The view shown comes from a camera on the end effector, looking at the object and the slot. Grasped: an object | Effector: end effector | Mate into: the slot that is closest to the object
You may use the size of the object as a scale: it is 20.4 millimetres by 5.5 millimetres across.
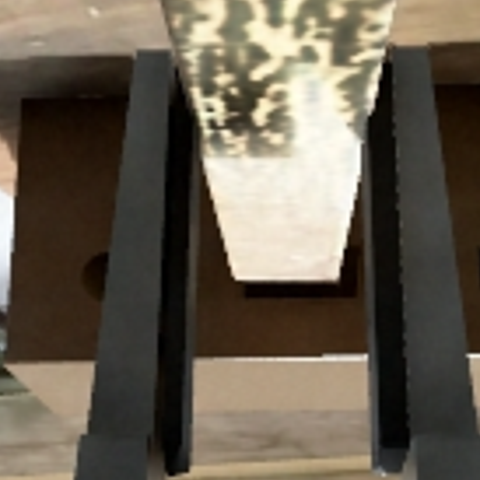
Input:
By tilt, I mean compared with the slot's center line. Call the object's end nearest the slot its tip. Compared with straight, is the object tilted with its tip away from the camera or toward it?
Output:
It's tilted with its tip away from the camera.
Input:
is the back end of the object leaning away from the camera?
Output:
no
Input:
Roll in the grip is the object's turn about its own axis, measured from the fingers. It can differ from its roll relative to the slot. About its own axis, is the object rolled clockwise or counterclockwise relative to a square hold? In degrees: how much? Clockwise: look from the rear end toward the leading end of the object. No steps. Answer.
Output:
0°
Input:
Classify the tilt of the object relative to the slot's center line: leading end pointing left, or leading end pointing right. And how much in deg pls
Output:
Left, 1°
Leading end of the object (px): (285, 266)
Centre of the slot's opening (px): (297, 272)
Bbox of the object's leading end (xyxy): [233, 252, 338, 280]
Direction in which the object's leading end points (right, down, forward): [0.05, 0.24, 0.97]
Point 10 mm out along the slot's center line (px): (296, 256)
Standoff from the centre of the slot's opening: 4 mm
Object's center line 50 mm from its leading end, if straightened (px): (275, 170)
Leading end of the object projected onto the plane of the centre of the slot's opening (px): (286, 273)
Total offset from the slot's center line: 2 mm
